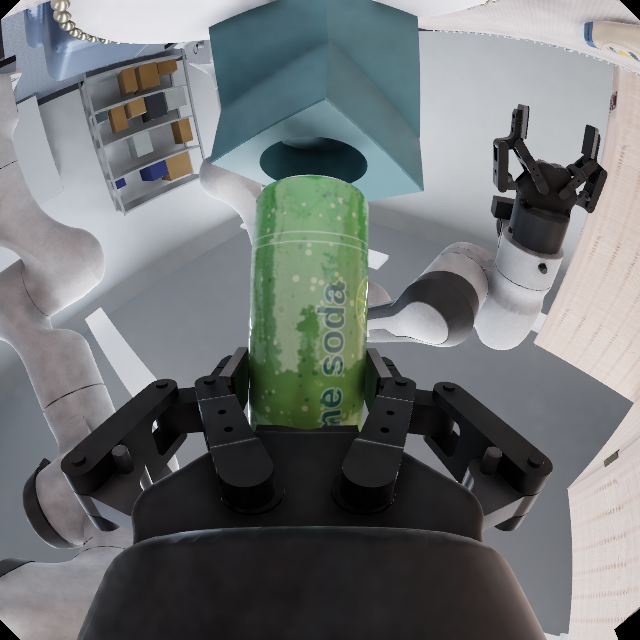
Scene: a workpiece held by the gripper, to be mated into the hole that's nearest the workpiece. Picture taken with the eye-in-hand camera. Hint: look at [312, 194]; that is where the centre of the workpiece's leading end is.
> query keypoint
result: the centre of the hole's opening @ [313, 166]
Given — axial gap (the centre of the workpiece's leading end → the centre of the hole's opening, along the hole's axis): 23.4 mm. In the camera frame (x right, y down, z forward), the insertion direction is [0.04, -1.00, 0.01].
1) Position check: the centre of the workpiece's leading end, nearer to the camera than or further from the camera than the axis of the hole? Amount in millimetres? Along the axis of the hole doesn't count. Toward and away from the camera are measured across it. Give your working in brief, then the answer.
Leading end at [312, 194], hole at [313, 166]
Gap along the axis ≈ 23.4 mm
Pushed straight in, it lands at [314, 156]
Its miss has a component of 10.1 px nearer to the camera
Scale that way ≈ 0.88 px/mm
Offset = 10.1 / 0.88 = 11.5 mm
Answer: 11.5 mm nearer

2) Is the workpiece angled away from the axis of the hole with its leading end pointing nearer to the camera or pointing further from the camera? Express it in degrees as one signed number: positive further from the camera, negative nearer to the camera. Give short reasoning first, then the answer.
If it were straight, the workpiece would be seen about 66° from end-on
It's seen about 66° from end-on
Its rear end leans 66 - 66 = 0°
Answer: 0

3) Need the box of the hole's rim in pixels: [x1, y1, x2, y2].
[259, 136, 367, 188]

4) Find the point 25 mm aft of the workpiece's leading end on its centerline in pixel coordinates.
[310, 241]

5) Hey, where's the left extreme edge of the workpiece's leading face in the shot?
[263, 194]

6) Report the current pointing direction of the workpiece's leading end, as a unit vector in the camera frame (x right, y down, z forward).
[0.03, -1.00, 0.00]

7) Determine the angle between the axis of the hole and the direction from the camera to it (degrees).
61

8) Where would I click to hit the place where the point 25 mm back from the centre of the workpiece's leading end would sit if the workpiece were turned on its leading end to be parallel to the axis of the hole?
[309, 241]
